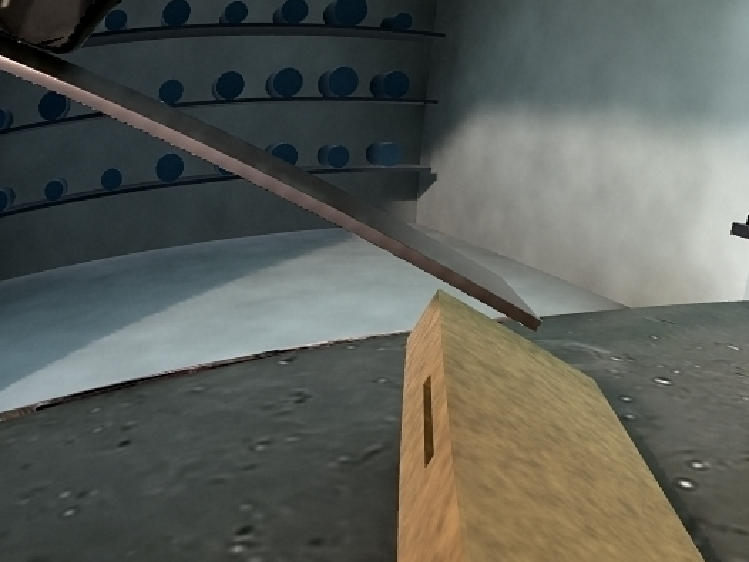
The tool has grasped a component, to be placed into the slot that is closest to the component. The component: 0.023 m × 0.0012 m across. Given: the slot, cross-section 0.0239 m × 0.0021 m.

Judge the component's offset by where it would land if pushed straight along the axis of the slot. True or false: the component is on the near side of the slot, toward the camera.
True
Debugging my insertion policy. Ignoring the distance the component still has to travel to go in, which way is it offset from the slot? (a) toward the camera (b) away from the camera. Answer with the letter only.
a
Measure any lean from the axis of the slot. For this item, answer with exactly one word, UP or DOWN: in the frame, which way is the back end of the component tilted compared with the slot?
DOWN
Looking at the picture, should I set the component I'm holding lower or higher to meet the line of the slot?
lower
